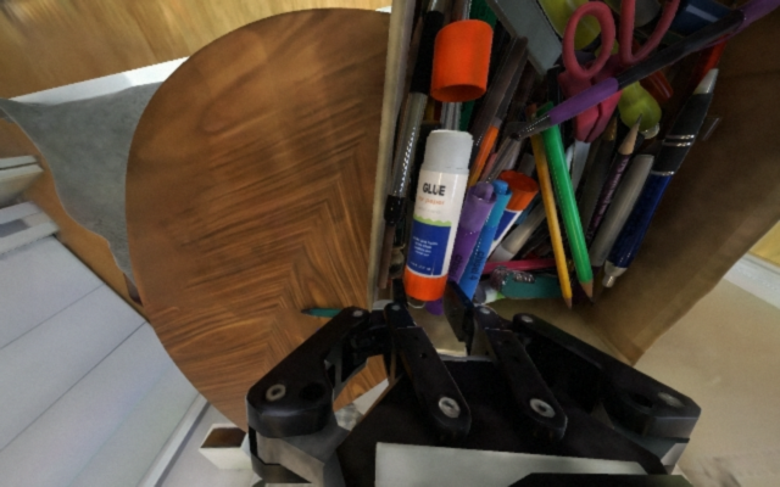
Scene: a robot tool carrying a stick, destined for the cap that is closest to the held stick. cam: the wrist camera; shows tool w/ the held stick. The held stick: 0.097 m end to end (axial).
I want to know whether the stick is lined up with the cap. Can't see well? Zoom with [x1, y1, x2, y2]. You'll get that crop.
[340, 60, 650, 370]
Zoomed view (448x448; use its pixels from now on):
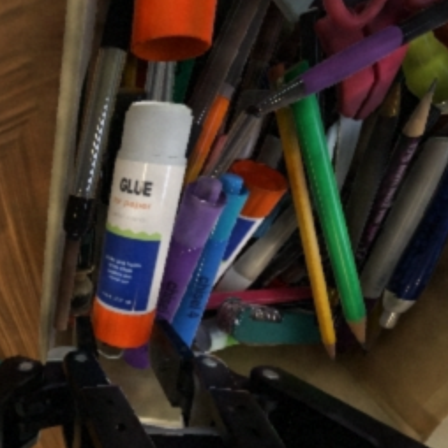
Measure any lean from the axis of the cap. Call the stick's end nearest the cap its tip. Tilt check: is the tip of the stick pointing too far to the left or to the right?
right
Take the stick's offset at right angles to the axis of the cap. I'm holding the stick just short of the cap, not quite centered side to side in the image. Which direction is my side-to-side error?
Leftward.
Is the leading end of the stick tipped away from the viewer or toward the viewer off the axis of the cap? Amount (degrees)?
Toward, 3.6 deg
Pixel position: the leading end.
(160,105)
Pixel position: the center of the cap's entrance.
(169,49)
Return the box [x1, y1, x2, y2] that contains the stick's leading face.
[130, 100, 192, 109]
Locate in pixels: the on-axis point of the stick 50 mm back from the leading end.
(139,237)
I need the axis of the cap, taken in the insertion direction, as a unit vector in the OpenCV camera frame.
[0.03, -0.97, -0.24]
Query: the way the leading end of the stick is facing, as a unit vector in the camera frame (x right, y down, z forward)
[0.10, -0.94, -0.32]
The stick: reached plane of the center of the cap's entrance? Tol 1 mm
No
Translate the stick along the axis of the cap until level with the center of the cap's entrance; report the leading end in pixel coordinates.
(165,47)
